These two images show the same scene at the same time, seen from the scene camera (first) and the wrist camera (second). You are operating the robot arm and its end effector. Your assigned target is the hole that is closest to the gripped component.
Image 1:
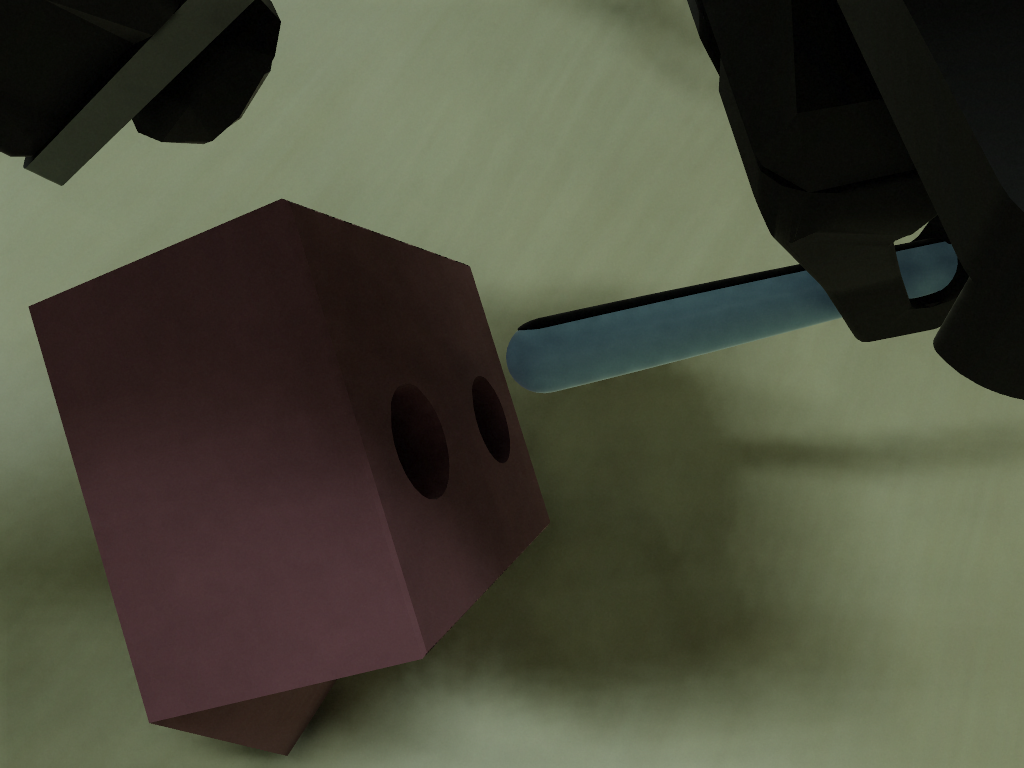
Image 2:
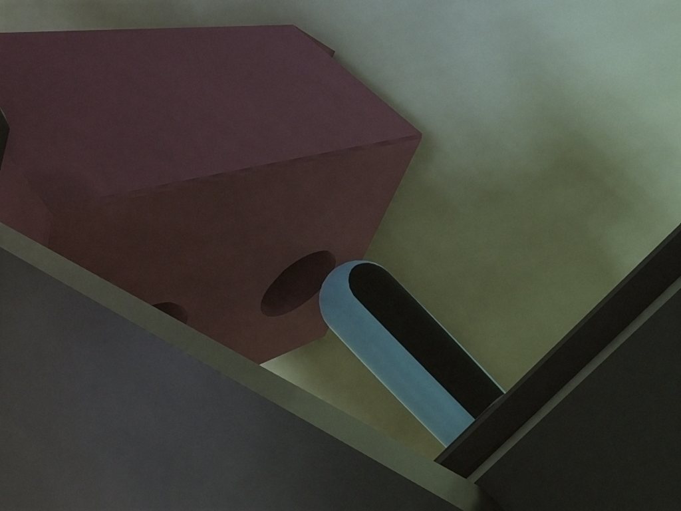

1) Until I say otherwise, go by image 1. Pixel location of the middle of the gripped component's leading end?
[507, 364]
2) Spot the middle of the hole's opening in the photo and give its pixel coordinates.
[491, 419]
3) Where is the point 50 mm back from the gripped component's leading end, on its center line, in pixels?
[798, 302]
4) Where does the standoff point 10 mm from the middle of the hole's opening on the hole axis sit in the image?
[544, 402]
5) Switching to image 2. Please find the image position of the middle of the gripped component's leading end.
[333, 272]
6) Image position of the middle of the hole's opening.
[299, 284]
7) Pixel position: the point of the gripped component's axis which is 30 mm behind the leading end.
[453, 398]
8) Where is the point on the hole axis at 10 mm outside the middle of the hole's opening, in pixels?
[332, 320]
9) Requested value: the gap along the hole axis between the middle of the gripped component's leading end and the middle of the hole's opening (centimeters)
0.57 cm
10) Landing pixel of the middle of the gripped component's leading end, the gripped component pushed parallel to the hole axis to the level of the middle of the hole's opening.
[313, 251]
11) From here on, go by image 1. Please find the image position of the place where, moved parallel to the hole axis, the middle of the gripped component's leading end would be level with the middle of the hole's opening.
[478, 374]
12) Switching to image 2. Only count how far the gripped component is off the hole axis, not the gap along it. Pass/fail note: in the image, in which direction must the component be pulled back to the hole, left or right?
Left
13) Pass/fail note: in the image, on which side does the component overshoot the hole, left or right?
Right
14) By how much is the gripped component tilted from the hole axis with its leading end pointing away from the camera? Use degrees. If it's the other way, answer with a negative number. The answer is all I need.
-8
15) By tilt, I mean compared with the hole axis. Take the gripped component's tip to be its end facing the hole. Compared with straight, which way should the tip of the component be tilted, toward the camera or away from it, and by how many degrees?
Away from the camera, 8°
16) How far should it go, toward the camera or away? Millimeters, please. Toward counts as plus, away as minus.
-5.8 mm
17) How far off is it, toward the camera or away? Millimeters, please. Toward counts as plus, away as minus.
+5.8 mm
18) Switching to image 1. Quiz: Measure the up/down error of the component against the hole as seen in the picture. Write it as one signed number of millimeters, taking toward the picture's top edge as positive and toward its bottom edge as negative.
+8.3 mm
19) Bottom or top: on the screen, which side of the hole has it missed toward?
top
